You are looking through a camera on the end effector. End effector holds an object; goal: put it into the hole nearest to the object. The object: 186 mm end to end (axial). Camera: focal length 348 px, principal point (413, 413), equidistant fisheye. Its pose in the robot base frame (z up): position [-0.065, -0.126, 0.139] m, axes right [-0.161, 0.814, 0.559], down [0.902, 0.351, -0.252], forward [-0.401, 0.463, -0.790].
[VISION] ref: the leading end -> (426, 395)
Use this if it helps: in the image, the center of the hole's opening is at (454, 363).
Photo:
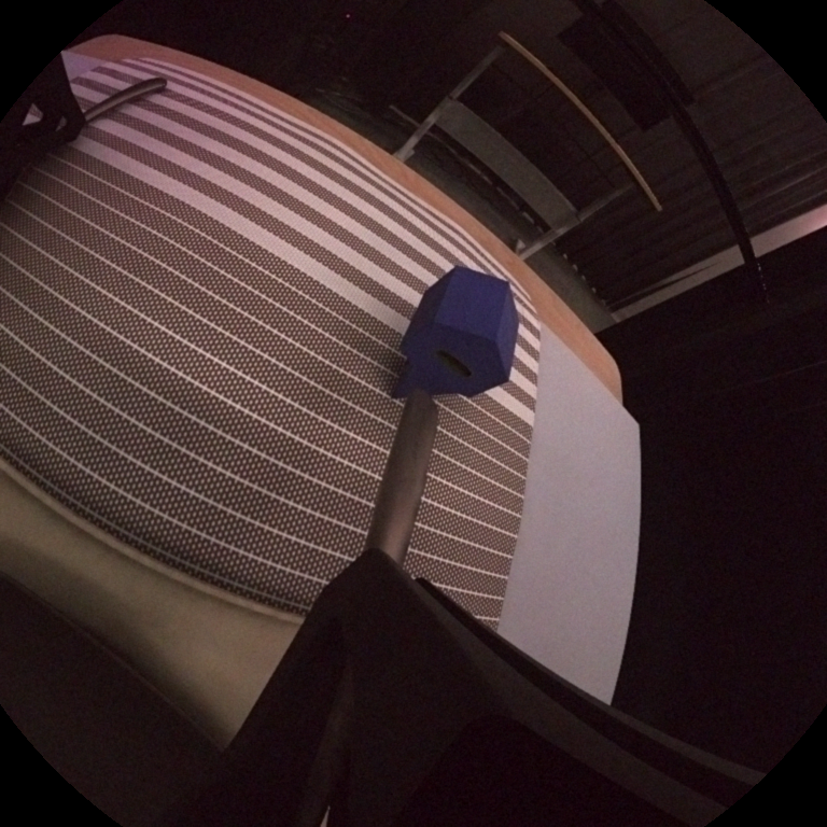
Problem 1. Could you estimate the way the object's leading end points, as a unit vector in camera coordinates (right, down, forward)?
[0.16, -0.51, 0.85]
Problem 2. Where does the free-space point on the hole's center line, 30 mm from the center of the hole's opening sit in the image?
(432, 431)
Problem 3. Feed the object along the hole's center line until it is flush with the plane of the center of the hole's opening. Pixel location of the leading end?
(440, 357)
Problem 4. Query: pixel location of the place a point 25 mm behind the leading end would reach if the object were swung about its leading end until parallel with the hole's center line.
(403, 458)
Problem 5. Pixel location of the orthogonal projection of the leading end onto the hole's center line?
(441, 401)
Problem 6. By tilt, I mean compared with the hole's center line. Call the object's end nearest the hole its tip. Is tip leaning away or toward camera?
away
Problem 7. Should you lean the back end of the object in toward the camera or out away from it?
away
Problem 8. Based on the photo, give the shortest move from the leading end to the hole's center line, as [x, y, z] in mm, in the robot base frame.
[1.0, 5.4, 2.0]
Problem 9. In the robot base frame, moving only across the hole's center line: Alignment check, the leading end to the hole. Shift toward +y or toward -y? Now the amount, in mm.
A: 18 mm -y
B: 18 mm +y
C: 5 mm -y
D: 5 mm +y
D
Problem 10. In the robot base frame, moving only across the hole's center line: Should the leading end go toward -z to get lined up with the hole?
no
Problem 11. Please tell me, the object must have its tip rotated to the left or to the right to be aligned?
To the right.
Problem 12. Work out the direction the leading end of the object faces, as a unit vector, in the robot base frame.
[-0.82, 0.34, -0.45]
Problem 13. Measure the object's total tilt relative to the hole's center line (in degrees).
29
